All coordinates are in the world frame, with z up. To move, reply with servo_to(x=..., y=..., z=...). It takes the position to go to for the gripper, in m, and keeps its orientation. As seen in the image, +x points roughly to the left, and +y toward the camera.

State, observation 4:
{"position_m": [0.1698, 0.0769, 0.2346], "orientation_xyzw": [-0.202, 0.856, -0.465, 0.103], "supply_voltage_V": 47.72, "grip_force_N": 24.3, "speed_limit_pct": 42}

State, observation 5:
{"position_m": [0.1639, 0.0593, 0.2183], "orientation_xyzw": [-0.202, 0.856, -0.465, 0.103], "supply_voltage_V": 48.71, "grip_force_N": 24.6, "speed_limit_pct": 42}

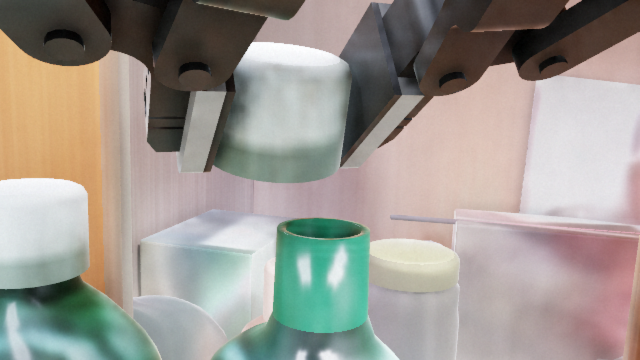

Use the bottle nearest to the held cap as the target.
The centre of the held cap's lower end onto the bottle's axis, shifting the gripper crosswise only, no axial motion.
servo_to(x=0.1517, y=0.0589, z=0.2183)
